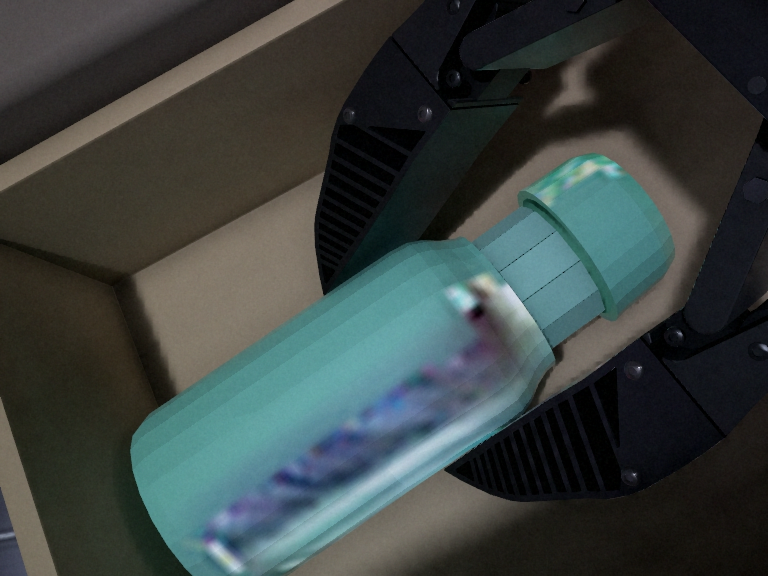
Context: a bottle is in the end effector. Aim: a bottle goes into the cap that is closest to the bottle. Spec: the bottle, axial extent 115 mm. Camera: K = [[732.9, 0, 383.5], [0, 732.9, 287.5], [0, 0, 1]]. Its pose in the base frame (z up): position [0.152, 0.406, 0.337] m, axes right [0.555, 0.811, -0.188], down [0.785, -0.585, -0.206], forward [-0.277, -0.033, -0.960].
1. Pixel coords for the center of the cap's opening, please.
[565, 256]

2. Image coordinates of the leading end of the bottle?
[560, 260]

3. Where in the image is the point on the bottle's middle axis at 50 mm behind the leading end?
[402, 374]

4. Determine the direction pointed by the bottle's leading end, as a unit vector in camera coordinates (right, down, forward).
[0.81, -0.59, 0.00]

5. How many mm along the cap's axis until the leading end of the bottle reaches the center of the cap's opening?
1.3 mm

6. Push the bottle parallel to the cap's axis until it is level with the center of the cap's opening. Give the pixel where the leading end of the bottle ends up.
[564, 257]

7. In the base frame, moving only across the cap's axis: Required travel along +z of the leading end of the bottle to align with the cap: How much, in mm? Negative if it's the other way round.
1.5

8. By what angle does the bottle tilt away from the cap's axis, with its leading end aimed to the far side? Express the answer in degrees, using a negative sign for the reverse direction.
0.2

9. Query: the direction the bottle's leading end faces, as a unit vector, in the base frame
[-0.01, 1.00, -0.03]

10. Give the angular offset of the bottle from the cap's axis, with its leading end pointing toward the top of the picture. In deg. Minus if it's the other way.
0.6

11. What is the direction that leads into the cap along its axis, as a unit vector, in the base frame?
[0.00, 1.00, -0.03]

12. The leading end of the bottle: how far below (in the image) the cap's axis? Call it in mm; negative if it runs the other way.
0.1

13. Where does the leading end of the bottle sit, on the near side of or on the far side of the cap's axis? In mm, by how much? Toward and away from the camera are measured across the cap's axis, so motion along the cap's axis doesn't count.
far side, 1.5 mm

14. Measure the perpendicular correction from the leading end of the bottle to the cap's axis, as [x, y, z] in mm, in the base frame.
[0.1, 0.0, 1.5]
